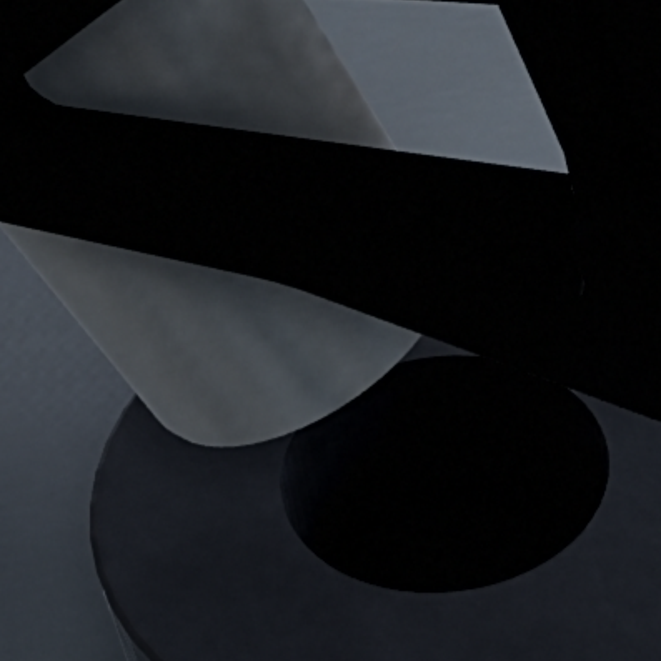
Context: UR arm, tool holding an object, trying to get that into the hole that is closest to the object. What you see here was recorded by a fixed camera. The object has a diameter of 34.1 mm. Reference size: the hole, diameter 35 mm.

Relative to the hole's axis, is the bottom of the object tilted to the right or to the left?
right

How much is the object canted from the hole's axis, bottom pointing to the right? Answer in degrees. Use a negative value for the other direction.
+22

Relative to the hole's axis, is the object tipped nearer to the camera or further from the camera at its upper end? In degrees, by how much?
further, 8°

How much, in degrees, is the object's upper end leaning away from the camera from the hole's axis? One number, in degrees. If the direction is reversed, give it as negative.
+8

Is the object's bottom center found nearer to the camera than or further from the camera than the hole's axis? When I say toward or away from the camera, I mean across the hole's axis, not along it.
further

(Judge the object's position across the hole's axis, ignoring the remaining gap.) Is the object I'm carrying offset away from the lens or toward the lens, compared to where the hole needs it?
It's offset away from the lens.
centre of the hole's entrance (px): (445, 467)
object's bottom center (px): (305, 327)
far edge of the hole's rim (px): (424, 357)
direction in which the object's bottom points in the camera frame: [0.40, 0.63, 0.67]
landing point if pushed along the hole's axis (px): (332, 462)
